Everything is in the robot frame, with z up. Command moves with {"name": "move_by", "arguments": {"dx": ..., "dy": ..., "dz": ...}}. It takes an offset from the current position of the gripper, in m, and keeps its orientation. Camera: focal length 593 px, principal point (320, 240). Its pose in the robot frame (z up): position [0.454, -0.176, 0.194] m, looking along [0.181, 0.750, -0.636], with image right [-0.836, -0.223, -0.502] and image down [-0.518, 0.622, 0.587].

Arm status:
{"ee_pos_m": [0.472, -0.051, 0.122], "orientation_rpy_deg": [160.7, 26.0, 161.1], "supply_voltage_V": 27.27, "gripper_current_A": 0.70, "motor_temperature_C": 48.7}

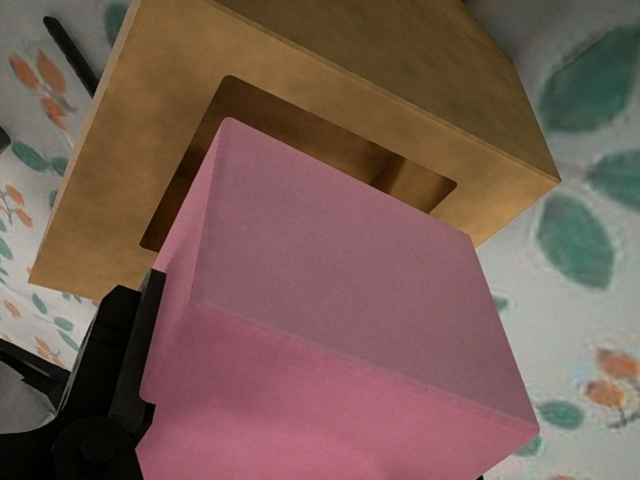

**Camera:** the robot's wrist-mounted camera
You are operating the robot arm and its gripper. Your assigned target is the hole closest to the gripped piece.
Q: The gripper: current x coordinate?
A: 0.472
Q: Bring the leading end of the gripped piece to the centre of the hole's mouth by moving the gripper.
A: {"name": "move_by", "arguments": {"dx": 0.012, "dy": 0.001, "dz": -0.016}}
